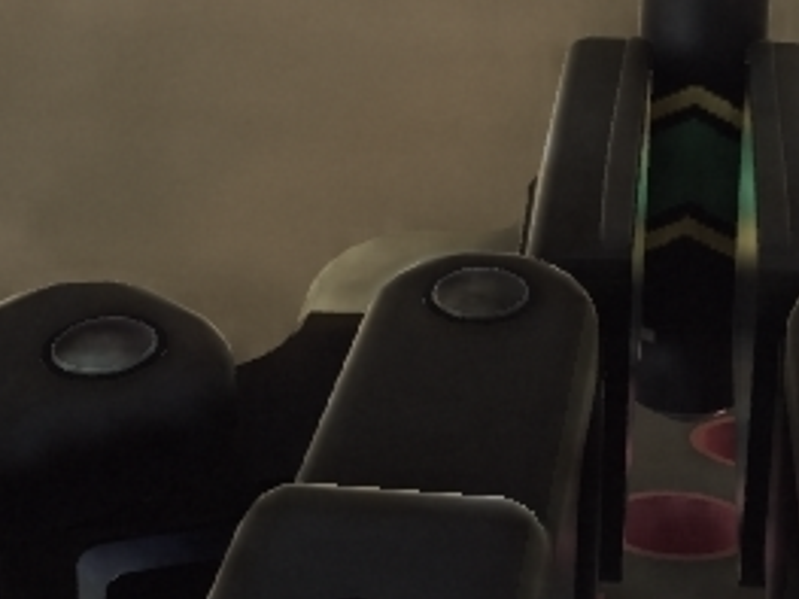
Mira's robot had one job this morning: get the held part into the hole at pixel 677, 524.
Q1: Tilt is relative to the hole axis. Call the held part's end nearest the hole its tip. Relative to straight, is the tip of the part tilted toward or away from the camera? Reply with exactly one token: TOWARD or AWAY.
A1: AWAY
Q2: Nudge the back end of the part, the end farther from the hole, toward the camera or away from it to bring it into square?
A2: Away from it
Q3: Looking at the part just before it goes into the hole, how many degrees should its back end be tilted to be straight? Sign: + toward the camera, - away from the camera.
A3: -4°
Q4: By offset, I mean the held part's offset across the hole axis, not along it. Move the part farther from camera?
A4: No
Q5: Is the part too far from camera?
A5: Yes
